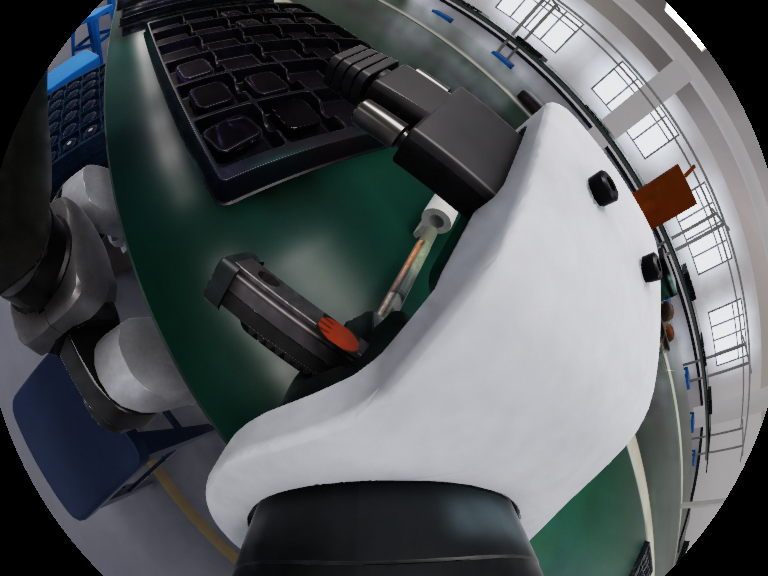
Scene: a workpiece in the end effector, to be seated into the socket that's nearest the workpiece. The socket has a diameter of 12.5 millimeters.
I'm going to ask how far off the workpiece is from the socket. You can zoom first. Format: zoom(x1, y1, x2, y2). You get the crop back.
zoom(390, 170, 490, 270)
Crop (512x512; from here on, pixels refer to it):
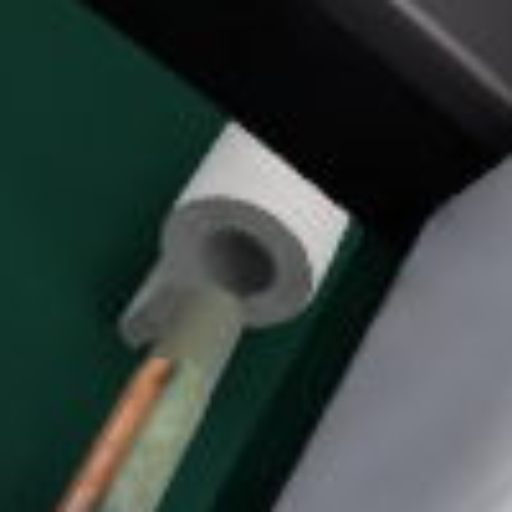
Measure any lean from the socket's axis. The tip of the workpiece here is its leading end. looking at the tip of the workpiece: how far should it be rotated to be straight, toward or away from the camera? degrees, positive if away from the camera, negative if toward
-3°
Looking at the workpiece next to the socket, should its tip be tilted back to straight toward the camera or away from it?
Its tip should be tilted back toward the camera.
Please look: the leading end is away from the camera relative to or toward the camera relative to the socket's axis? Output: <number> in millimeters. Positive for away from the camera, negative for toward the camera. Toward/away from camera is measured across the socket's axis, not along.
-7.2
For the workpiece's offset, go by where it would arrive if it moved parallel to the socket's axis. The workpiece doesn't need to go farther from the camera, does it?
Yes, it does.
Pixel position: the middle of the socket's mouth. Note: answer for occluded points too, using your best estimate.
(236, 263)
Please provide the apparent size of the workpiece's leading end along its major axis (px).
69 px
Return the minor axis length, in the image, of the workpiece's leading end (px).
51 px
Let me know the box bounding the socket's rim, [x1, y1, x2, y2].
[197, 229, 274, 295]
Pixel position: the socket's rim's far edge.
(221, 288)
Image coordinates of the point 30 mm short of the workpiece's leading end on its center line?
(138, 449)
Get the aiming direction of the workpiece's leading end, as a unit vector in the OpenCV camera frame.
[0.43, -0.72, 0.54]
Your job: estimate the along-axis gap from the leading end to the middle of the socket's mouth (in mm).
18.4 mm
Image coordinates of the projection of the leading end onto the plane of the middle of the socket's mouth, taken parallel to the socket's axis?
(255, 234)
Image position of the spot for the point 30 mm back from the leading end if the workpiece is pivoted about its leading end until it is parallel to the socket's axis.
(130, 453)
